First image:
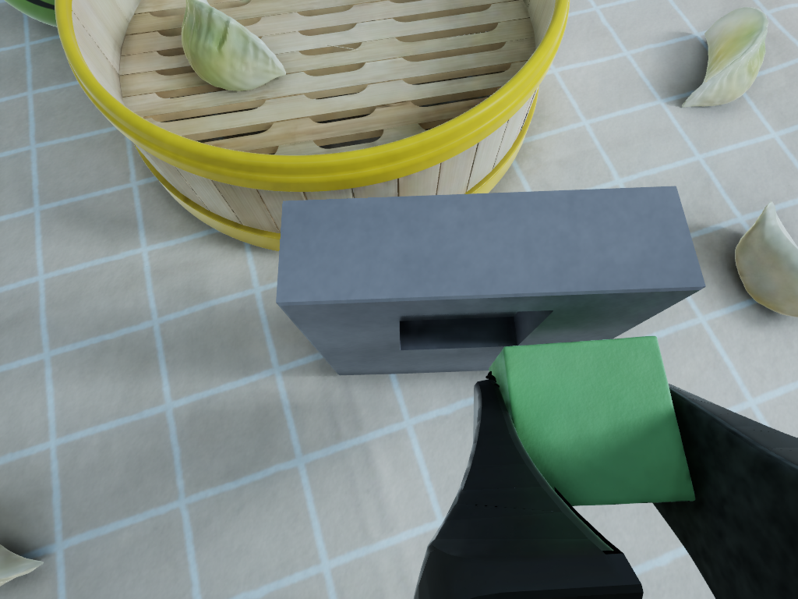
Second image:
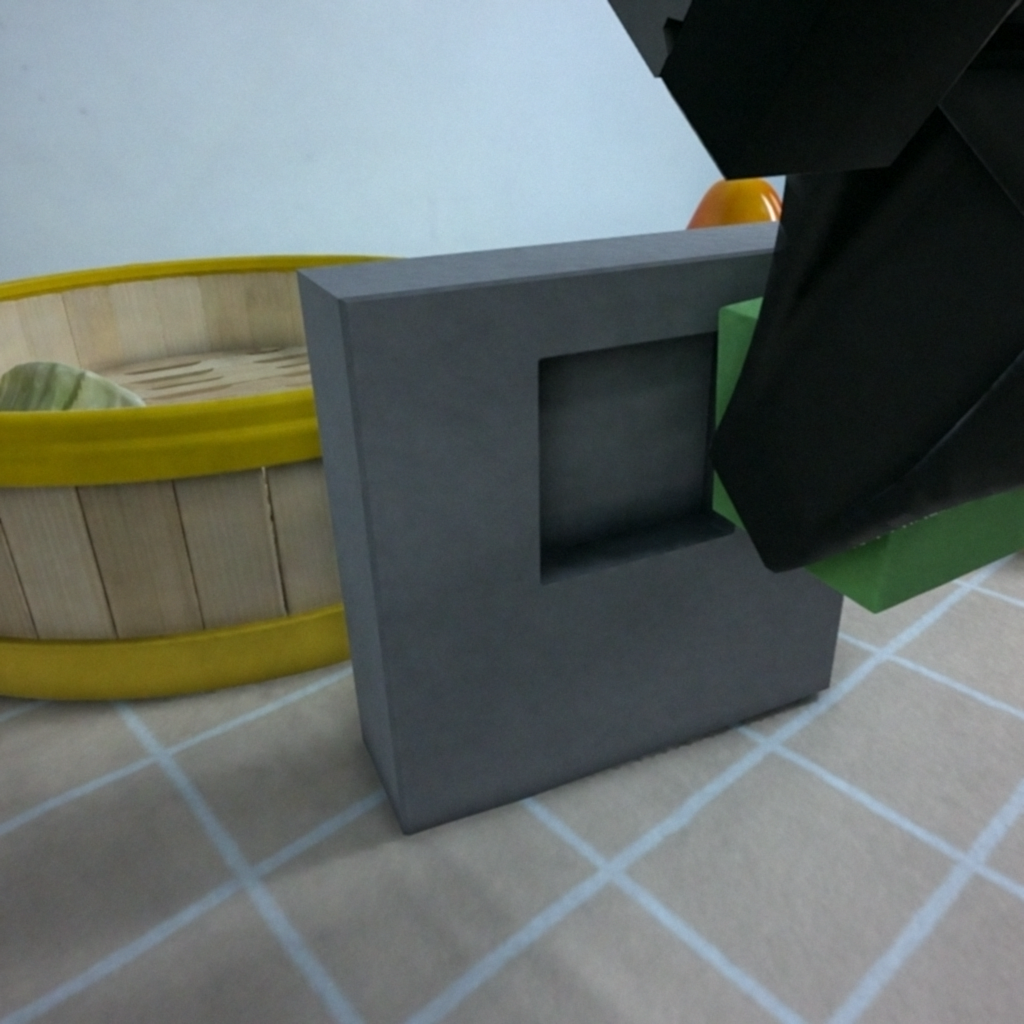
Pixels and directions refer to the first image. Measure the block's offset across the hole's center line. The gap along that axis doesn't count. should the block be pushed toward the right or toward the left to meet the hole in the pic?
toward the left

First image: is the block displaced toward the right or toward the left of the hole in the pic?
toward the right

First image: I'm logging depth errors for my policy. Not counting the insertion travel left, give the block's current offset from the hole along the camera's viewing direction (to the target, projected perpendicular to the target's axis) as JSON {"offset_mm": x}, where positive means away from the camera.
{"offset_mm": -4.6}

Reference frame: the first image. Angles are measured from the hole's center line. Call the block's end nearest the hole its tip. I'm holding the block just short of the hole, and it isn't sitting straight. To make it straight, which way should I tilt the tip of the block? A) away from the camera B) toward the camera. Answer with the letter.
A
